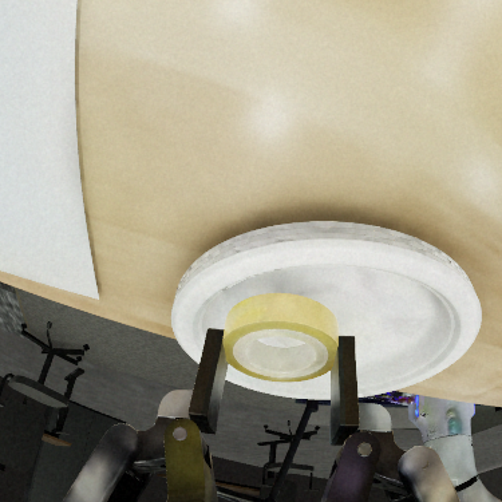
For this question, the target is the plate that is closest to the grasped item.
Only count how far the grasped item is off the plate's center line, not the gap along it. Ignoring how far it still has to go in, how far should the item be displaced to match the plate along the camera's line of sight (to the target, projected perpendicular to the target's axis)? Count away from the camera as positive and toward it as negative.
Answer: +34.0 mm
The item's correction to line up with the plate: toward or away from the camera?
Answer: Away
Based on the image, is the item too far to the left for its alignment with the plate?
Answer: Yes
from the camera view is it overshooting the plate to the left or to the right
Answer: to the left
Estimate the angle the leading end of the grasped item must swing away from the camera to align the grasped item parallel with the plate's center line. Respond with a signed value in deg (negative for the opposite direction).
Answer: -5.1
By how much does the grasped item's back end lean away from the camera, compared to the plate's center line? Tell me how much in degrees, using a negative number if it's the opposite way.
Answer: -5.1
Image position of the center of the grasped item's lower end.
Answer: (281,329)
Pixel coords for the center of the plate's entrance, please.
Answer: (328,350)
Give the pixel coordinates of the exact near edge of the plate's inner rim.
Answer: (340,264)
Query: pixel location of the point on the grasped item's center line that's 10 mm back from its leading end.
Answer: (280,350)
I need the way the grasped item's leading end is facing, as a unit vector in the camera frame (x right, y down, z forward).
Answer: [0.07, -0.73, 0.68]
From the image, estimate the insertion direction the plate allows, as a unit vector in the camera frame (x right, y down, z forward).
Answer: [0.08, -0.79, 0.61]
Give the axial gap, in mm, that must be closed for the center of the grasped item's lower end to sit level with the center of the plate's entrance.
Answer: 8.1 mm
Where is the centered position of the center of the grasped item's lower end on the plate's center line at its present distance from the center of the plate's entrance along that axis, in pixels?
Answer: (328,365)
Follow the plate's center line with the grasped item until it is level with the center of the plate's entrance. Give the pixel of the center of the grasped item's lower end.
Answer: (283,312)
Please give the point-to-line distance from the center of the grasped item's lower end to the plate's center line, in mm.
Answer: 39.9
